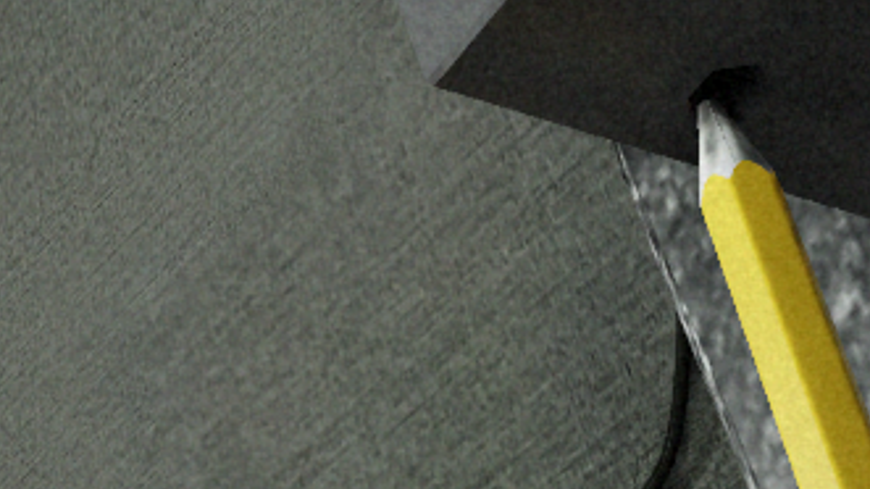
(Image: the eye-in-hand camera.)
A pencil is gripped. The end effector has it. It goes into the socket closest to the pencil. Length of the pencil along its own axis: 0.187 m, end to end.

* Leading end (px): (707, 103)
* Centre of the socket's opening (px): (729, 96)
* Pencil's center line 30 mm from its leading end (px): (805, 371)
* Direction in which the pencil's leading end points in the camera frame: [-0.23, -0.73, 0.64]
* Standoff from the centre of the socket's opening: 1.2 mm
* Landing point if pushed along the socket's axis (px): (702, 94)
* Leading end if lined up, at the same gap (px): (733, 105)
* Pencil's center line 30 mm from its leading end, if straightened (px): (829, 366)
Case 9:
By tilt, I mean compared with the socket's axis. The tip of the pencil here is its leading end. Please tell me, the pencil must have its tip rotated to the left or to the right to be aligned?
To the left.
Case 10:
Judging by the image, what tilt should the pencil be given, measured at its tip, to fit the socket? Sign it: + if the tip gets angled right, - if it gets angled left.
-4°
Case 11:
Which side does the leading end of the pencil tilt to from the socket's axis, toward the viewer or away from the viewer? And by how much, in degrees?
Away, 1°
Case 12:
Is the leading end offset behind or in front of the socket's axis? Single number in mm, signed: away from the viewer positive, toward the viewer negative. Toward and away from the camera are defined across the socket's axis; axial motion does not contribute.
-1.9
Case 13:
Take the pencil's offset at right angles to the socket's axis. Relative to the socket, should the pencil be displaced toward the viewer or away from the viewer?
Away from the viewer
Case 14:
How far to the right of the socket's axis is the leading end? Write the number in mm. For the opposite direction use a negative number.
-2.1
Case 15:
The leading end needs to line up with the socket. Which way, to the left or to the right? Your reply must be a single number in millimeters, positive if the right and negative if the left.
+2.1
